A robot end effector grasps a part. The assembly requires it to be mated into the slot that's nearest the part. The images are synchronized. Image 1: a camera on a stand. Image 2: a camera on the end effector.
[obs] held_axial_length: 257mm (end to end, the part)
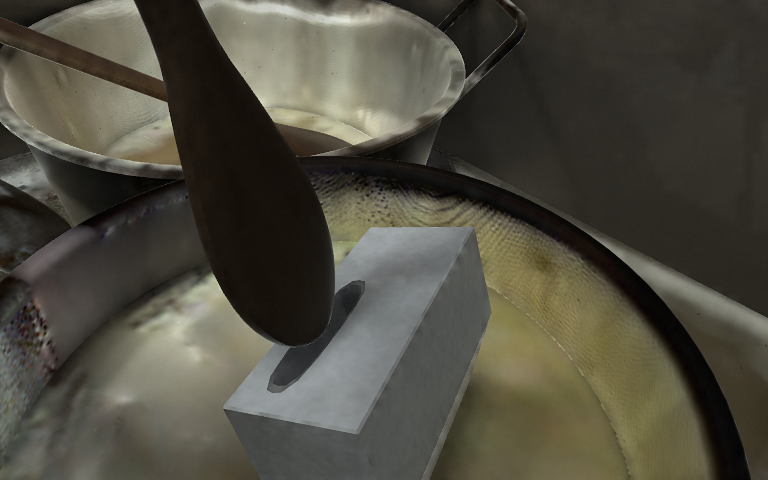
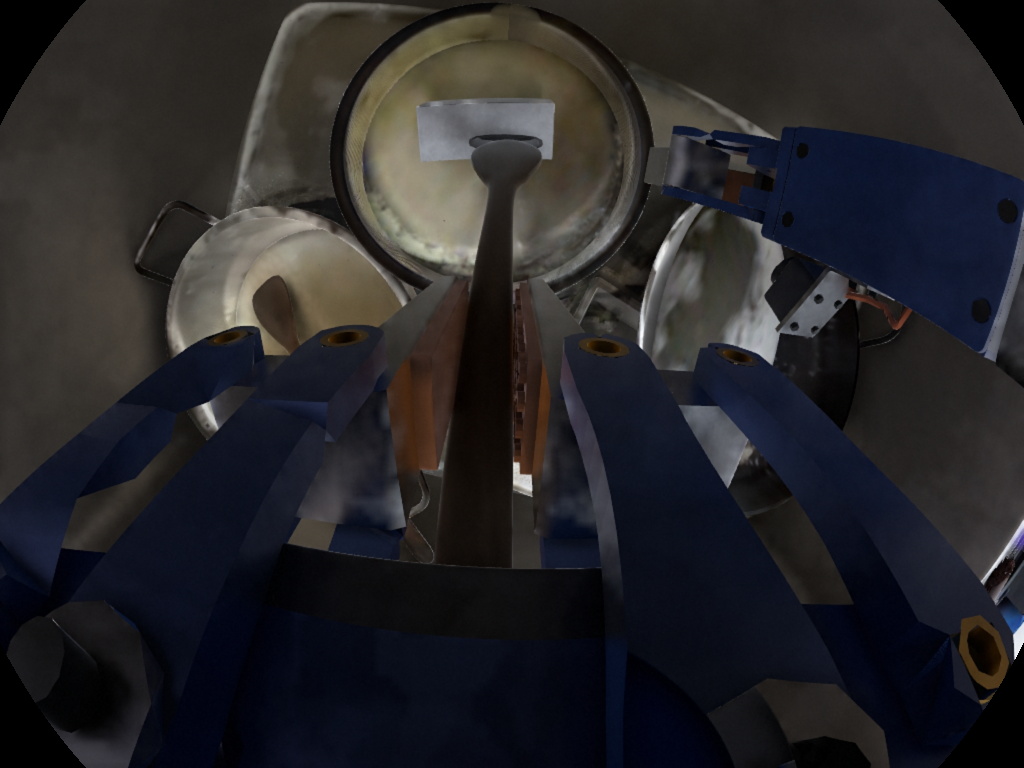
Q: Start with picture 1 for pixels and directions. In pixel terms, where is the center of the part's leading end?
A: (317, 333)

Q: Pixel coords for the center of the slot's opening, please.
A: (321, 330)

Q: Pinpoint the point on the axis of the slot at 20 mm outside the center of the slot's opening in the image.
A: (296, 265)

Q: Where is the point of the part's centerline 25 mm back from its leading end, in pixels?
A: (278, 250)

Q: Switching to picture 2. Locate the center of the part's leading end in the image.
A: (508, 142)

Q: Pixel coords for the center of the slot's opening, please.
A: (505, 142)

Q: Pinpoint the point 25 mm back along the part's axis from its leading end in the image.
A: (507, 154)

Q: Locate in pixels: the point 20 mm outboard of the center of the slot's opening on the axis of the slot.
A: (505, 148)

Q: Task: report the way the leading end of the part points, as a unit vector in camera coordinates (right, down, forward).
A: [0.02, -0.78, 0.63]

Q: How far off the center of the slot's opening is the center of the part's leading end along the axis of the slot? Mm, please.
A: 0.2 mm

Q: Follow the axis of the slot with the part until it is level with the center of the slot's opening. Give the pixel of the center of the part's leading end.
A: (508, 142)

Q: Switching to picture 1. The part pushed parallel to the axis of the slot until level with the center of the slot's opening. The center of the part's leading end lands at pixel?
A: (317, 334)

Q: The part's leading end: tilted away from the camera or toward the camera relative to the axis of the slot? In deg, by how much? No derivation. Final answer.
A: 4° toward

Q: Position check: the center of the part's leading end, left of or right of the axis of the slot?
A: left

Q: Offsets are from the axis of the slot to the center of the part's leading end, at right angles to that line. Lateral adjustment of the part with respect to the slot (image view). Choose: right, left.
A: Right

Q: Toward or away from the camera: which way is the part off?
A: Toward the camera

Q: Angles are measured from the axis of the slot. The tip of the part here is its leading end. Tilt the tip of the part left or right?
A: Left

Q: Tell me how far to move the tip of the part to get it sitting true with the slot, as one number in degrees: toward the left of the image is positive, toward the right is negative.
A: 3°
